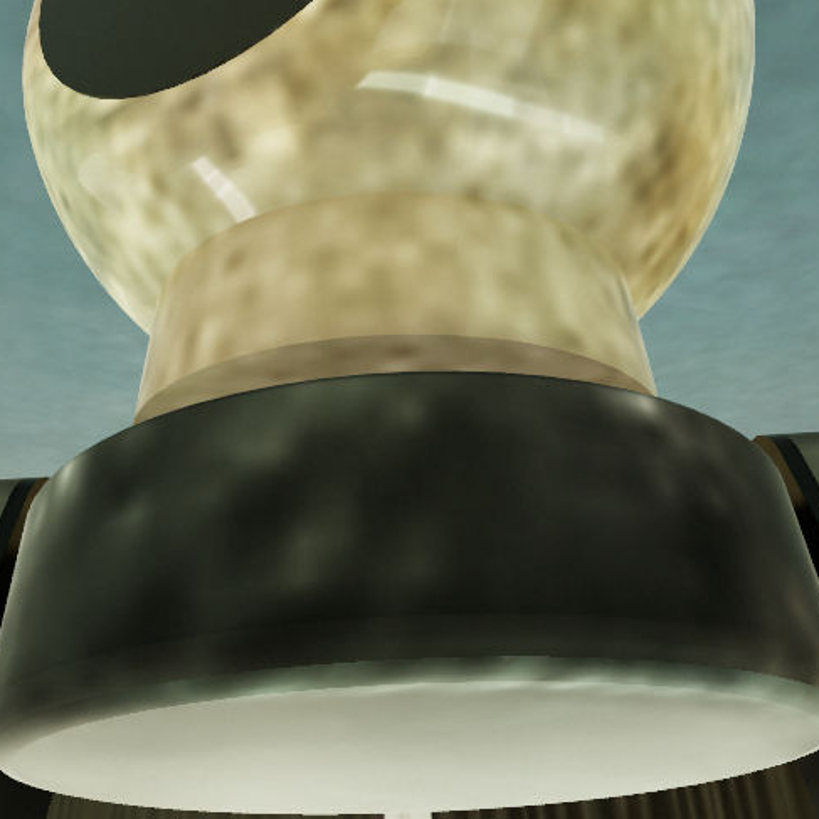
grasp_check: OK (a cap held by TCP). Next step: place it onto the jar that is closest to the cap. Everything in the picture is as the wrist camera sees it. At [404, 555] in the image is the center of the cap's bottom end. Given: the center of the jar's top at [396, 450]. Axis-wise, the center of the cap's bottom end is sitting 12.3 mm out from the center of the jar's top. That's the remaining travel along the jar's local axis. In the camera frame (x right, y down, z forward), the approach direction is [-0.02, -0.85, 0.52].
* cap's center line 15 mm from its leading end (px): [414, 744]
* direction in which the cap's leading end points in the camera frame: [-0.03, -0.79, 0.62]
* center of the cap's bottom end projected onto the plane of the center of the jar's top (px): [400, 426]
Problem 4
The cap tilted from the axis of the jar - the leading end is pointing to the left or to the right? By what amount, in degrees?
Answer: left, 1°
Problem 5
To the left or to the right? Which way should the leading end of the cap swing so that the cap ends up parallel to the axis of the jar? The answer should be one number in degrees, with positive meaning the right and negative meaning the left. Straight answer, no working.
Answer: 1
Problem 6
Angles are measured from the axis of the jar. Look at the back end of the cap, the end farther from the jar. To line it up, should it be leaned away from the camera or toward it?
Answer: Away
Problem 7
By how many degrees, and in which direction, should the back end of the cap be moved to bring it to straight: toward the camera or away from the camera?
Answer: 7°, away from the camera
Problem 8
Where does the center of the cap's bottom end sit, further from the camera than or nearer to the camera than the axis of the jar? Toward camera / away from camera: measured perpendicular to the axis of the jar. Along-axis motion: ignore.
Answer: nearer
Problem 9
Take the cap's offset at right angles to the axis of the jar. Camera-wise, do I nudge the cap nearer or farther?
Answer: farther
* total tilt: 7°
